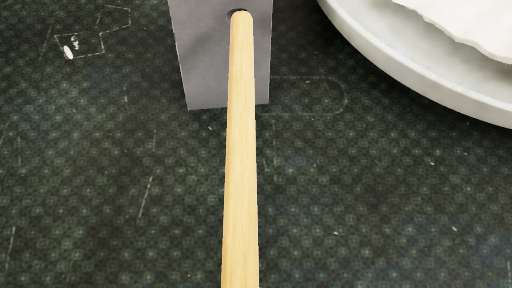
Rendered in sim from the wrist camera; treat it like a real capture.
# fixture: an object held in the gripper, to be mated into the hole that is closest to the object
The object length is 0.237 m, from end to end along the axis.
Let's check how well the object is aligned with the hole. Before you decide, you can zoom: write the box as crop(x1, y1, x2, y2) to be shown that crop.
crop(180, 0, 310, 130)
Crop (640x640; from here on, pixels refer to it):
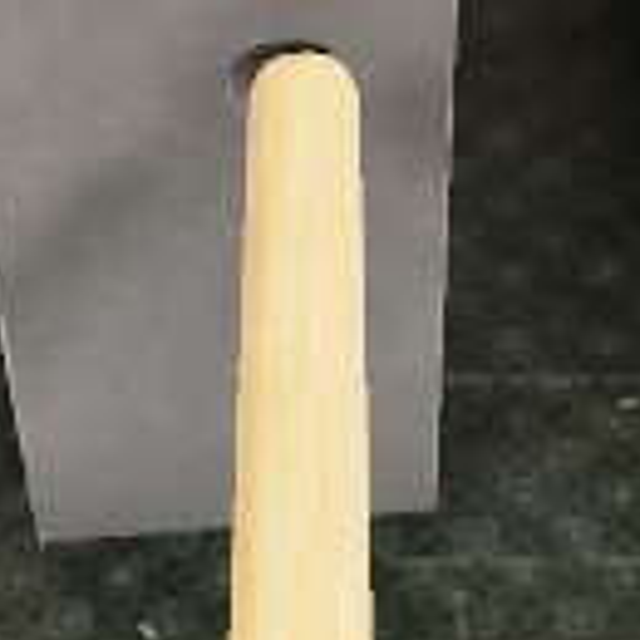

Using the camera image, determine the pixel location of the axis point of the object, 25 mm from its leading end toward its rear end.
[302, 441]

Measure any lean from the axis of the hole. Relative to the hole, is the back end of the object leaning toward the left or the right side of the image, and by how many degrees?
Toward the left side, 5 degrees

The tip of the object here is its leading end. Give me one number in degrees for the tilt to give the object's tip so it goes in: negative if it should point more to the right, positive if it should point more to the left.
+5°

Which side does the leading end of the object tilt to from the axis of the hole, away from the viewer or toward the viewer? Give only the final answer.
away

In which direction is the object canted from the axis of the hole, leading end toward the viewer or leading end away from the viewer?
away

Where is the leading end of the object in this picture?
[304, 87]

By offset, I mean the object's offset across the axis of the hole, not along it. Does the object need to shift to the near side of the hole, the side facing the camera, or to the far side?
far

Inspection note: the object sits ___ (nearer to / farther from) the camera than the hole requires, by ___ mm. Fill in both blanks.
Nearer to, 4.3 mm

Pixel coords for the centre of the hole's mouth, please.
[286, 86]

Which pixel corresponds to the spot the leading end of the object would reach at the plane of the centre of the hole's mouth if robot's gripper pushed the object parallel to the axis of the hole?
[296, 22]
